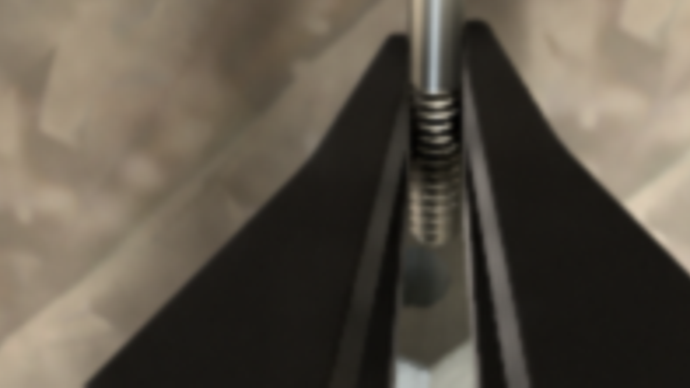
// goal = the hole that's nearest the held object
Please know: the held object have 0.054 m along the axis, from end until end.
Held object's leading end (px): (436, 226)
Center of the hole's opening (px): (414, 275)
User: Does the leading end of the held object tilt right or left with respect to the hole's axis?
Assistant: Right
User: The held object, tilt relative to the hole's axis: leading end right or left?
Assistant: Right
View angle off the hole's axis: 46 degrees
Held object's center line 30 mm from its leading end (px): (436, 36)
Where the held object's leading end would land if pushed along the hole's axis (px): (431, 275)
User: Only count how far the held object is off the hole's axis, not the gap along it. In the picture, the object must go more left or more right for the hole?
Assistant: More left
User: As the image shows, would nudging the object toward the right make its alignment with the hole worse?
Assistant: Yes
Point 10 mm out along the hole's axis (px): (420, 216)
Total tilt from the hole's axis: 5 degrees
